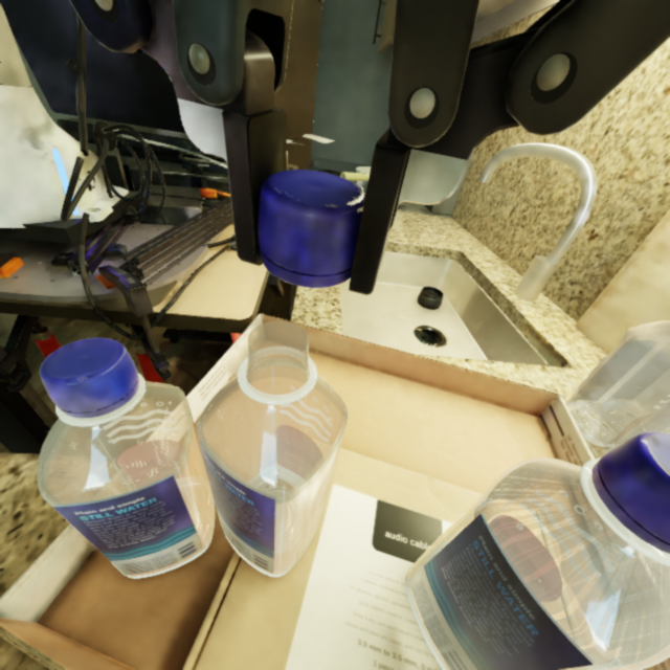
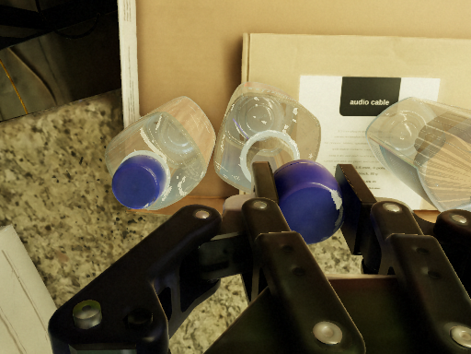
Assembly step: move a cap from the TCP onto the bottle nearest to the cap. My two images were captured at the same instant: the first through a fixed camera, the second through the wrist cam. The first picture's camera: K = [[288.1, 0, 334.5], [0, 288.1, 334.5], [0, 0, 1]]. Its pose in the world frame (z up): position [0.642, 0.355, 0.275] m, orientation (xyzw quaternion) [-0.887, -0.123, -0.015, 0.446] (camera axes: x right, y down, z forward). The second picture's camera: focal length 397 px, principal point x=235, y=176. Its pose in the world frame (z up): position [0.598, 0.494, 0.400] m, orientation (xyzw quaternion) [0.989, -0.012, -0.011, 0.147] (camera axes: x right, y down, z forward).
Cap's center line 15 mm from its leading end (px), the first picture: x=314, y=212
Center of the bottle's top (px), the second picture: x=272, y=169

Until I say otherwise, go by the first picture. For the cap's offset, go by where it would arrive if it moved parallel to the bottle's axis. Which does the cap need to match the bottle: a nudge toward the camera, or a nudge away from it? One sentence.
It needs a nudge away from the camera.
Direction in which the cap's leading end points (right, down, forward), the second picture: [-0.03, -0.42, 0.91]
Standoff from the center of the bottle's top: 34.0 mm
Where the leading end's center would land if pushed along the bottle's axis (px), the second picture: x=290, y=168

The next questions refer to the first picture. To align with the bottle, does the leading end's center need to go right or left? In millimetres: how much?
9.0 mm left
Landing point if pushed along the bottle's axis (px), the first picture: x=302, y=343
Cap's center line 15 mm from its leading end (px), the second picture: x=306, y=207
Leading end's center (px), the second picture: x=299, y=190
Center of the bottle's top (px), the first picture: x=279, y=338

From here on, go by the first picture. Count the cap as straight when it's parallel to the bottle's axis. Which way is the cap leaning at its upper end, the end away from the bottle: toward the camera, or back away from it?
Toward the camera

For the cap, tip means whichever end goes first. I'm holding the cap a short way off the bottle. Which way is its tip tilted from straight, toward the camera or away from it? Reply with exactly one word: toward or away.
away
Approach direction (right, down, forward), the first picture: [-0.14, 0.79, 0.60]
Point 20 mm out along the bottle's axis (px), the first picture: x=280, y=292
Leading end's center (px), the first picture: x=309, y=260

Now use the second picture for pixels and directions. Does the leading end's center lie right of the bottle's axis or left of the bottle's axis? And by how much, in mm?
8.9 mm right

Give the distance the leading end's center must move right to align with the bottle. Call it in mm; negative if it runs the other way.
-8.9

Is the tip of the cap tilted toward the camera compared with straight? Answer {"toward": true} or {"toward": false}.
{"toward": true}
